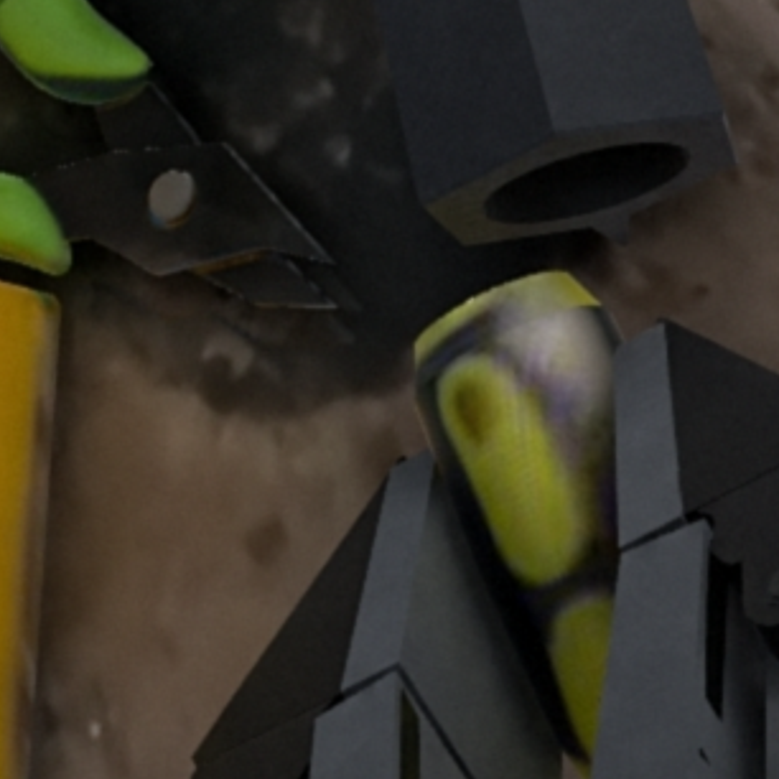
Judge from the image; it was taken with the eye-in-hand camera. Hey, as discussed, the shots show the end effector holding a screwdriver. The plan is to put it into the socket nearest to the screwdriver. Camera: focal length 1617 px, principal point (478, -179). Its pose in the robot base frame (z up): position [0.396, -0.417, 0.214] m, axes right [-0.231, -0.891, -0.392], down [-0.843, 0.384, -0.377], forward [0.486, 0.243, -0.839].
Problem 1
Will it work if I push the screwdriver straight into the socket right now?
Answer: No. Swing the screwdriver's back end 10° left, pivoting on its leading end. Move the screwdriver 14.2 mm right. Then guide it straight in.
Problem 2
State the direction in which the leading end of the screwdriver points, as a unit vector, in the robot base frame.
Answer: [0.98, 0.18, 0.04]
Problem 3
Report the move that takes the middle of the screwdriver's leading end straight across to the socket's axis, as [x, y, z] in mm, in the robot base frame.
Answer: [0.0, -13.5, -4.2]
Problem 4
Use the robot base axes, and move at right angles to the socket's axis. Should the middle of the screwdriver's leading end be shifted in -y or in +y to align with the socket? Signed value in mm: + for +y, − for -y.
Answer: -13.5
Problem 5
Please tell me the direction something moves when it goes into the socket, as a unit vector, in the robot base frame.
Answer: [1.00, 0.00, 0.00]
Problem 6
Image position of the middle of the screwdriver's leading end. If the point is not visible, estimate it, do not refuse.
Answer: (487, 300)
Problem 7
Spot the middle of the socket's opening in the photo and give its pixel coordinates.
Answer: (586, 184)
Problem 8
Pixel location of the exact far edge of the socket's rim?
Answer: (590, 213)
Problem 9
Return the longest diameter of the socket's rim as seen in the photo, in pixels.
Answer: 217
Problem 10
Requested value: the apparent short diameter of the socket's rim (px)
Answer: 60
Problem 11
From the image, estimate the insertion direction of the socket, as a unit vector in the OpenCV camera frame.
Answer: [-0.23, -0.84, 0.49]
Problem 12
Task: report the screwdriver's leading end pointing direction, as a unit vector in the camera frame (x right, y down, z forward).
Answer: [-0.40, -0.78, 0.48]
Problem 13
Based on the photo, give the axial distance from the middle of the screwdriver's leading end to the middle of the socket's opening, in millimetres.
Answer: 9.8
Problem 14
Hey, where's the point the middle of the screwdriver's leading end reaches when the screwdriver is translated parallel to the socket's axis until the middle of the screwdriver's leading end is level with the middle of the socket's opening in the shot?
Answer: (468, 216)
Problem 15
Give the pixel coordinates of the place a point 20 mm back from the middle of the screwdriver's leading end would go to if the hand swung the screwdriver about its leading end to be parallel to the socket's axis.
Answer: (531, 486)
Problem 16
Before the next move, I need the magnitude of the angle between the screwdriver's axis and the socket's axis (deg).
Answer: 10
